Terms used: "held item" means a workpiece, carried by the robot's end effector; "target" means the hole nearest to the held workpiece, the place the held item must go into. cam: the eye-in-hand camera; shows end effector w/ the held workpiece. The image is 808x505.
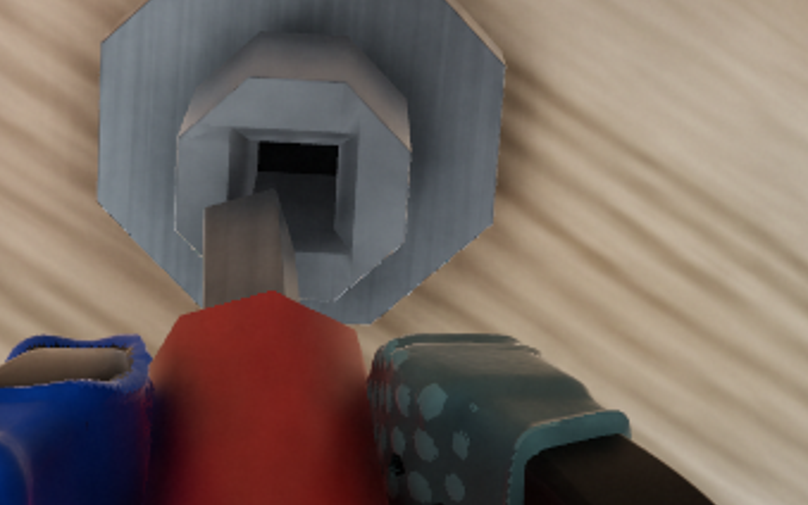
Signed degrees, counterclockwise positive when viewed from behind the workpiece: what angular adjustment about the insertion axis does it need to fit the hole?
-18.2
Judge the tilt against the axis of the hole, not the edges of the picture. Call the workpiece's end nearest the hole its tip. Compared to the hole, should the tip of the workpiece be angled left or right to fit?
Right.
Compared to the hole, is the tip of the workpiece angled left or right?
Left.
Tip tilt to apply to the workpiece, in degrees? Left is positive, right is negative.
-5.8°
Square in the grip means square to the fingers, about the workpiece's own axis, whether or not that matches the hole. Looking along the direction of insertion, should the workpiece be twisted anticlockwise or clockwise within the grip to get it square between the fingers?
clockwise
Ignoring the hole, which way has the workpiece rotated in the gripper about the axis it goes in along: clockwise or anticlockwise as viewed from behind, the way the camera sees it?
anticlockwise
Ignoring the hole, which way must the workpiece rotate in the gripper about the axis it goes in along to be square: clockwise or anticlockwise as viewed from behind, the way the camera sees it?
clockwise
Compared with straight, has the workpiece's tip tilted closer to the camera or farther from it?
Closer to the camera.
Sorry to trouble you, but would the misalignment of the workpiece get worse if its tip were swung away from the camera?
No
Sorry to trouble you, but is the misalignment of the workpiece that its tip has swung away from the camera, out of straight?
No
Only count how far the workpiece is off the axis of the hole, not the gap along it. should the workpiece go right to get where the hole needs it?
yes
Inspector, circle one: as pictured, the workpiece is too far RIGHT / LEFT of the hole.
Left
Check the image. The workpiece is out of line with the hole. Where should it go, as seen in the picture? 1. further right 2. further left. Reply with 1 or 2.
1
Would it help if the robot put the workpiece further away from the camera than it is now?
No
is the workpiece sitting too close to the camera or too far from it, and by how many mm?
too far from the camera, 3.8 mm
